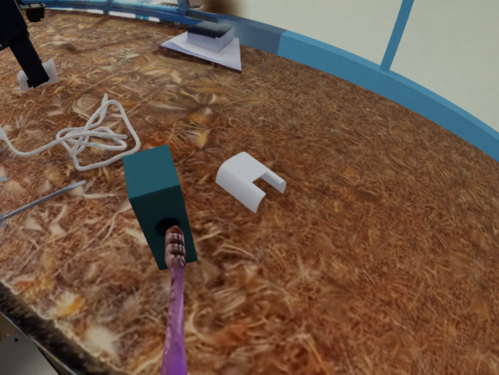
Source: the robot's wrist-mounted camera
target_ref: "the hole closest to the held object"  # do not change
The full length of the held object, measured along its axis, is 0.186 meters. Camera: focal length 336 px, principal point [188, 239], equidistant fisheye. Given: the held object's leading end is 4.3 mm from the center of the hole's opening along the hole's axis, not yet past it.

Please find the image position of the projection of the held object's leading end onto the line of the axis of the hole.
[168, 232]
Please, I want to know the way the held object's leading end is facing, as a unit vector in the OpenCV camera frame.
[-0.03, -0.76, 0.65]
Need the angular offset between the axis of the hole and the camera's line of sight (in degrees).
53°
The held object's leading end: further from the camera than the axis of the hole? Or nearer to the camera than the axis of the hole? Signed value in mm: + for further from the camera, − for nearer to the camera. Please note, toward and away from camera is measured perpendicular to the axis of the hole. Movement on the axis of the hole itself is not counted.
-1.7
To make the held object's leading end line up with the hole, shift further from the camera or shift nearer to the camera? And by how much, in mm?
further, 1.7 mm
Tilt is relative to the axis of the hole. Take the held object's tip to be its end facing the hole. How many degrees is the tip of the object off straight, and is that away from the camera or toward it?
7°, away from the camera
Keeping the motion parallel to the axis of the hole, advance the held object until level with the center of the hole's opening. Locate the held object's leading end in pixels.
[173, 224]
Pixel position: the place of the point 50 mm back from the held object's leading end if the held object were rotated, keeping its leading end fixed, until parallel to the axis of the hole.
[192, 296]
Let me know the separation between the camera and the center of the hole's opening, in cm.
22.4 cm
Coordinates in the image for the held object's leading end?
[174, 229]
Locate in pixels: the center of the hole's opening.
[167, 227]
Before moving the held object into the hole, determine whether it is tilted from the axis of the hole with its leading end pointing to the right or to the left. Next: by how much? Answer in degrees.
right, 11°
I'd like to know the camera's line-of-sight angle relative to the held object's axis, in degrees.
47°
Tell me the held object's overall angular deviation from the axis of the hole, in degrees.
13°
